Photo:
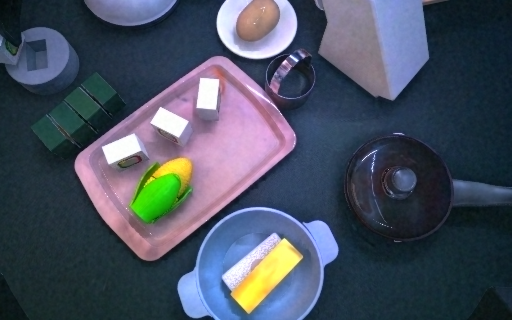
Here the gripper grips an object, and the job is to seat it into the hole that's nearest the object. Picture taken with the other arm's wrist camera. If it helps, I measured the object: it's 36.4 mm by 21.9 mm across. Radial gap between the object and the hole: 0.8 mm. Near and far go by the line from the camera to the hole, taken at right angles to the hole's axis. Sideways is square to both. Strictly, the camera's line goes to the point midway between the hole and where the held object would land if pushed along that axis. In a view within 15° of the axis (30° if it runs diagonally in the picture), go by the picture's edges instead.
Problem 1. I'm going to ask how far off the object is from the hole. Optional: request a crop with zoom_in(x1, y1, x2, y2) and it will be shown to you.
zoom_in(0, 10, 100, 110)
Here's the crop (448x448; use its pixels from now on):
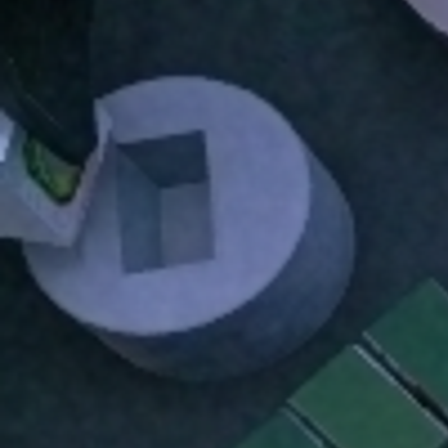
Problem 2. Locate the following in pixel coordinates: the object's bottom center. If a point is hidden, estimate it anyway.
[50, 176]
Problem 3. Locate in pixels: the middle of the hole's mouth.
[164, 201]
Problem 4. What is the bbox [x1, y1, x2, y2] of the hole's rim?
[113, 129, 215, 275]
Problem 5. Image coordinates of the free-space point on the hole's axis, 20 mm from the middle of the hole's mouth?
[122, 159]
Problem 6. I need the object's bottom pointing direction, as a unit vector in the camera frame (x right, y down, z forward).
[-0.11, 0.22, 0.97]
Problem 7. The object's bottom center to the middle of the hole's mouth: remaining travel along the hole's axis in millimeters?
7 mm
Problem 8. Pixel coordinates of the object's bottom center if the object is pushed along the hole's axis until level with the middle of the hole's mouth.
[67, 191]
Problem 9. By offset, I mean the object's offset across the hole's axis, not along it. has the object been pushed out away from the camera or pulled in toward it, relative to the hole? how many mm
pushed out away from the camera, 20 mm
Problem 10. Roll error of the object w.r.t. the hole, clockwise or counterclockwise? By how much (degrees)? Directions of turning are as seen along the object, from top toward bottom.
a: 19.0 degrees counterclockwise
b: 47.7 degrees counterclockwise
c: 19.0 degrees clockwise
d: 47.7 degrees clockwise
c
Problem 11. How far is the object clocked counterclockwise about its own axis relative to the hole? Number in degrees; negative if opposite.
-19.0
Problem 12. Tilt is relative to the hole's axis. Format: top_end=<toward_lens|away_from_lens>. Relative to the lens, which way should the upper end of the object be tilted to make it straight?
top_end=away_from_lens
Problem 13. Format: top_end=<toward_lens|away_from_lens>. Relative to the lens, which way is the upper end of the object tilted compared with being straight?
top_end=toward_lens
